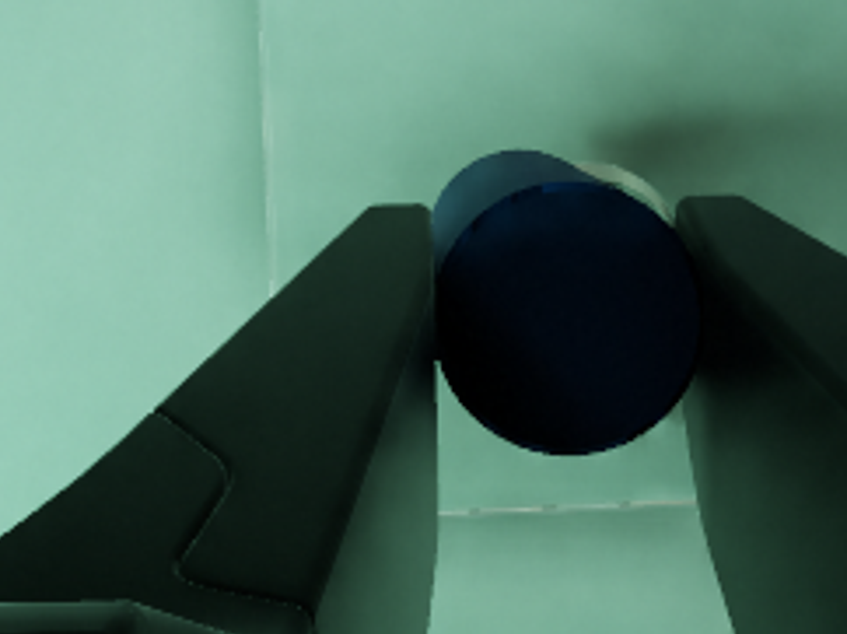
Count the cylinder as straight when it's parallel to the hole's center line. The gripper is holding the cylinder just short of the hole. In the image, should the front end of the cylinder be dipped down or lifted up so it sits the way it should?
down
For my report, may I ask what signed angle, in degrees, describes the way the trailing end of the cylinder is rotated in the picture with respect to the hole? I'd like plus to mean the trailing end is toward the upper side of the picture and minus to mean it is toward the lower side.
-9°
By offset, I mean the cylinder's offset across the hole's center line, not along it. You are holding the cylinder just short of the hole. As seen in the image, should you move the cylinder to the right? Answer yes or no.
Yes
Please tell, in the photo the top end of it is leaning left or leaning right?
right
